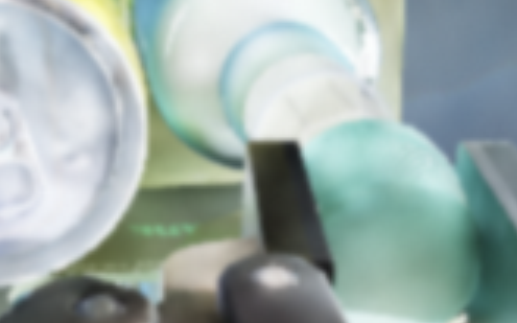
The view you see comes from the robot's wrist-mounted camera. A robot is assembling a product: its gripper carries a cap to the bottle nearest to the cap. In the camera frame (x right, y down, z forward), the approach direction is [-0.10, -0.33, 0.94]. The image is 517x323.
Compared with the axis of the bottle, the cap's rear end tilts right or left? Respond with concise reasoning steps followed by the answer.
Leading end at (364, 196)
20 mm back along its center line: (389, 264)
If it were straight, that would be at (405, 252)
The difference has a component of 15.0 px left
At about 7.44 px/mm, that's 15.0 / 7.44 = 2.0 mm
Its rear end leans asin(2.0 / 20) = 6° that way, so its leading end points right
=> left

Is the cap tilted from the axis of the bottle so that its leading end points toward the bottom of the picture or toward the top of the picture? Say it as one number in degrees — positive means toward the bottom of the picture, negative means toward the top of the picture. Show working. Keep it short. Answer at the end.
Leading end at (364, 196)
20 mm back along its center line: (389, 264)
If it were straight, that would be at (405, 252)
The difference has a component of 12.3 px toward the bottom of the picture
At about 6.98 px/mm, that's 12.3 / 6.98 = 1.8 mm
Its rear end leans asin(1.8 / 20) = 5° that way, so its leading end points toward the top of the picture
=> -5

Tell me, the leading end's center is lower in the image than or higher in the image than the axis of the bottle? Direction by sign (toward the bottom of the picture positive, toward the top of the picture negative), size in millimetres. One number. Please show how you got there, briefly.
Leading end at (364, 196), bottle at (346, 172)
Gap along the axis ≈ 10.6 mm
Pushed straight on, it lands at (346, 171)
Its miss has a component of 1.6 px toward the top of the picture
Scale that way ≈ 6.06 px/mm
Offset = 1.6 / 6.06 = 0.3 mm
=> -0.3
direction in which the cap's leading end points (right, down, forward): [0.00, -0.42, 0.91]
